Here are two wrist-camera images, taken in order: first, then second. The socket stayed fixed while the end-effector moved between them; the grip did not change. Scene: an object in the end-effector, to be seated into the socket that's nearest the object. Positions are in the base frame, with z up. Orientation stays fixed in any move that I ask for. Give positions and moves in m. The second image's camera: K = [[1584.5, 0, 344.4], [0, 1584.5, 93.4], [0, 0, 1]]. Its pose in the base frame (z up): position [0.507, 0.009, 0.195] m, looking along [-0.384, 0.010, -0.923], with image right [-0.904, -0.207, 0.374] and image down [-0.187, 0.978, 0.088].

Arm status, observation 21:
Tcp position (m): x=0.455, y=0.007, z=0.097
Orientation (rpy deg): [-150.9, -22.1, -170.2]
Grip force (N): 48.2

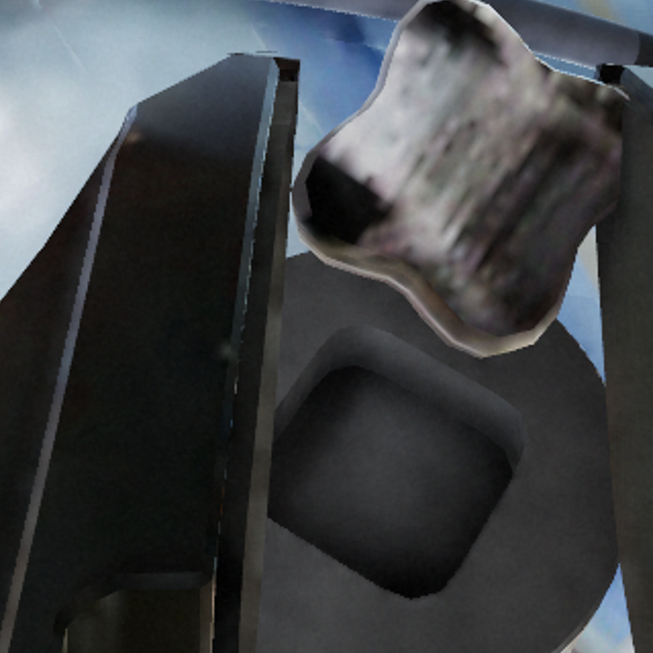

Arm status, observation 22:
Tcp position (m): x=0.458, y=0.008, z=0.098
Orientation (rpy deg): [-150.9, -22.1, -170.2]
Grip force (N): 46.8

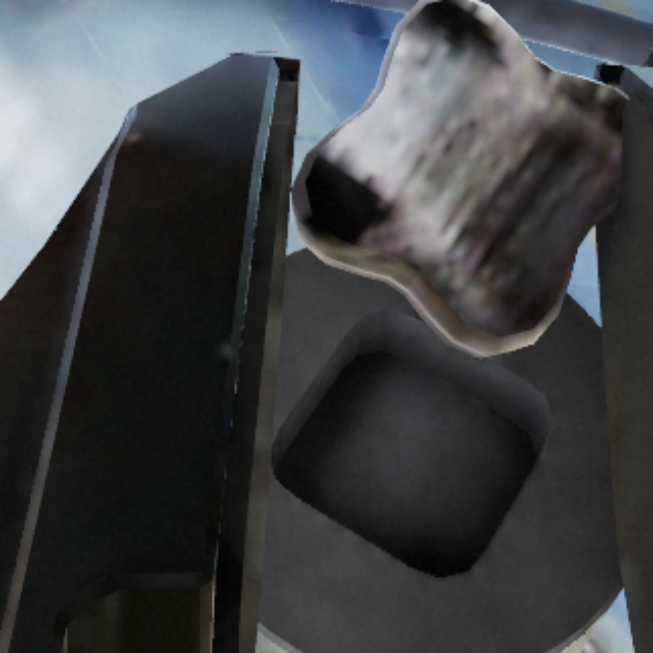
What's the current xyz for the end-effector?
x=0.458, y=0.008, z=0.098
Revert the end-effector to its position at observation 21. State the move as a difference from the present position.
x=-0.003, y=-0.001, z=-0.001
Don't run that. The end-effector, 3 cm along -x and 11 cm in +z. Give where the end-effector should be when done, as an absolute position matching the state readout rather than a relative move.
x=0.428, y=0.008, z=0.208
